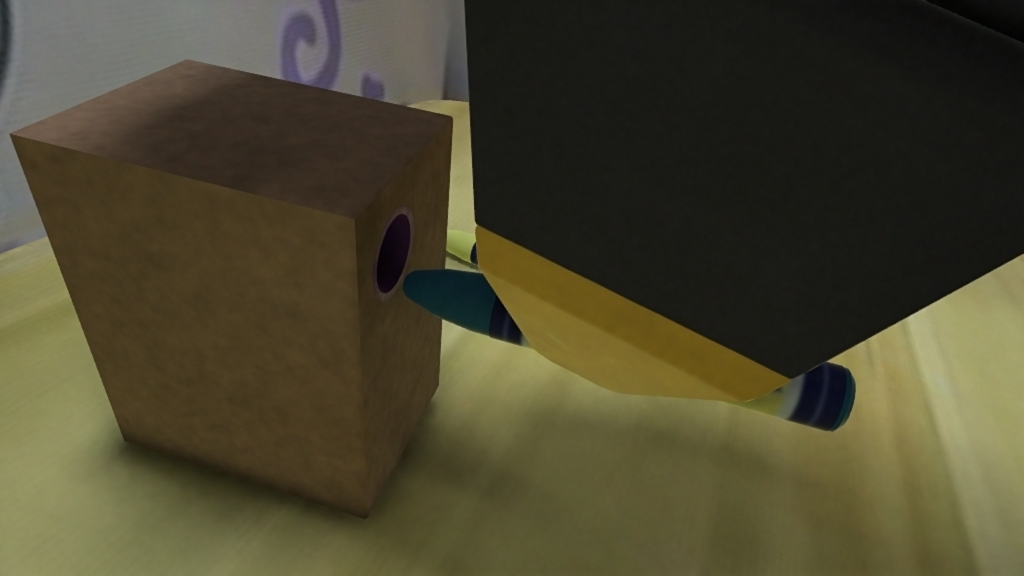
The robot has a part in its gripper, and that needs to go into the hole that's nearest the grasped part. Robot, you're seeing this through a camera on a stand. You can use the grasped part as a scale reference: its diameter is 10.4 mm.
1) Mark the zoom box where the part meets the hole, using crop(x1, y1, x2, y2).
crop(340, 210, 530, 400)
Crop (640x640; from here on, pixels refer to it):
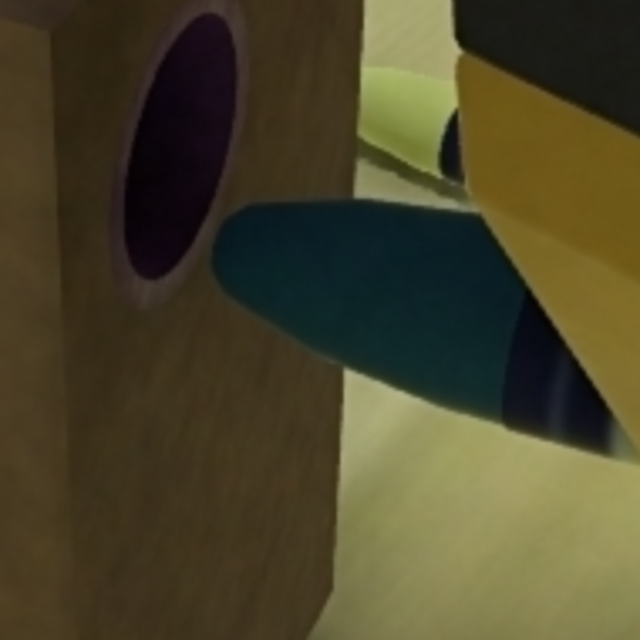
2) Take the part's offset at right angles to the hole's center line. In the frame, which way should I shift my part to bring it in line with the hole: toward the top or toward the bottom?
top
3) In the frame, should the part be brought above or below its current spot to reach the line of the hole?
Above
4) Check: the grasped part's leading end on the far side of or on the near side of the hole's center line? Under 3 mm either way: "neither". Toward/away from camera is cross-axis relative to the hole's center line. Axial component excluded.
neither
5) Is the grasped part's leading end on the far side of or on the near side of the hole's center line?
far side
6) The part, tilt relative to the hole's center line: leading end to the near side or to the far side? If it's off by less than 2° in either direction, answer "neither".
neither
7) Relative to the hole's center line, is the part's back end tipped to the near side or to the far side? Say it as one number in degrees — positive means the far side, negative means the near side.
-1
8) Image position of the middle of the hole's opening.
[183, 147]
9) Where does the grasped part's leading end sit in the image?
[223, 245]
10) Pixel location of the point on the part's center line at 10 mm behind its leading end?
[406, 295]
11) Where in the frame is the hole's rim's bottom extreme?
[148, 281]
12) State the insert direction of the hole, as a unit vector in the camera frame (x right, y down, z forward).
[-0.96, -0.24, 0.16]
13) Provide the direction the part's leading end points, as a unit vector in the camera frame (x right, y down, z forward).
[-0.95, -0.25, 0.18]
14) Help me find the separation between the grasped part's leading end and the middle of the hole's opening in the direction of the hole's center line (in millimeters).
2.7
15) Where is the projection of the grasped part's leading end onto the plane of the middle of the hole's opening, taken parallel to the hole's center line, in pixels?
[175, 233]
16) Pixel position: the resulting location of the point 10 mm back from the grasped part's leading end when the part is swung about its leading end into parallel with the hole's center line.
[407, 293]
